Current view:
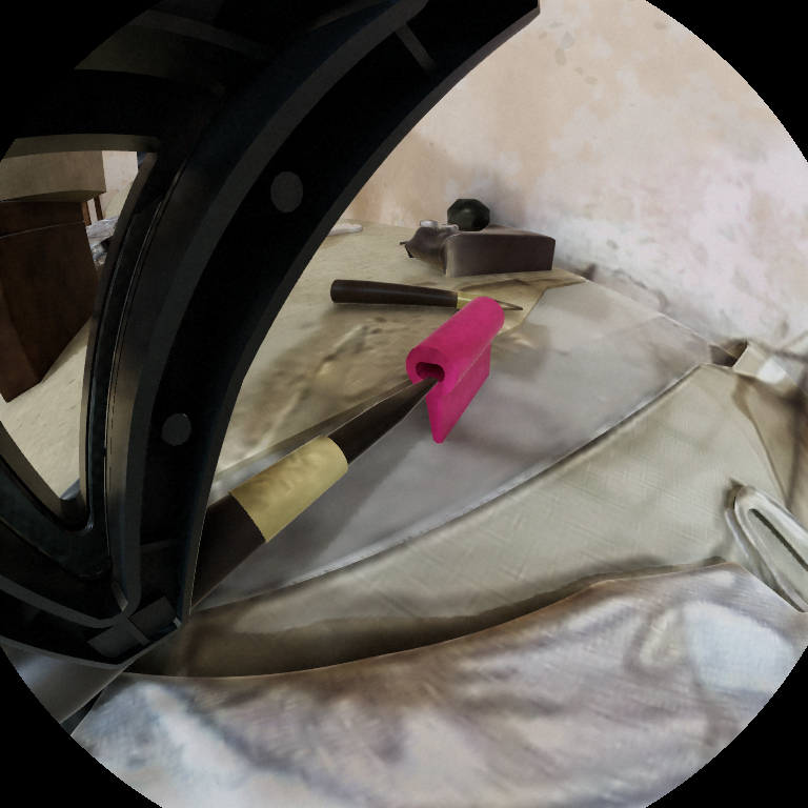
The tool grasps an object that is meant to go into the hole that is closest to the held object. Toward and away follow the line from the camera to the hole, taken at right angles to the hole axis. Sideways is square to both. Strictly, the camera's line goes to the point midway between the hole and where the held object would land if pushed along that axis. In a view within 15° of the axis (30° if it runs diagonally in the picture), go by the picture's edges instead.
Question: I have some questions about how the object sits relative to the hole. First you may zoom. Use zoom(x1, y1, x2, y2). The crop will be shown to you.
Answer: zoom(310, 330, 490, 510)
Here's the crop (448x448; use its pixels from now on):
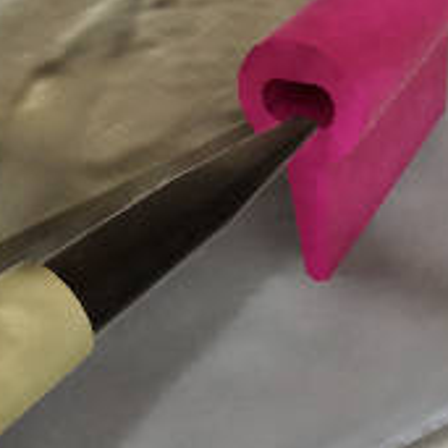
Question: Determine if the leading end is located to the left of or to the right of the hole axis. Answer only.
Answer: right
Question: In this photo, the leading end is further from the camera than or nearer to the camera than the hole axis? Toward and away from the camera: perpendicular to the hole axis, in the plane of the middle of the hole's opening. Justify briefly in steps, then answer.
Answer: Leading end at (305, 122), hole at (297, 103)
Gap along the axis ≈ 6.3 mm
Pushed straight in, it lands at (334, 92)
Its miss has a component of 33.4 px nearer to the camera
Scale that way ≈ 7.55 px/mm
Offset = 33.4 / 7.55 = 4.4 mm
Final answer: nearer
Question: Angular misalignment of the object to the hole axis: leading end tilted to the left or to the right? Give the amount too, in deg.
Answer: right, 7 deg
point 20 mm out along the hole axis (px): (191, 212)
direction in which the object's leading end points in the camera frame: [0.60, -0.45, 0.66]
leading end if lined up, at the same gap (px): (268, 133)
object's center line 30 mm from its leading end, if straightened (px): (109, 331)
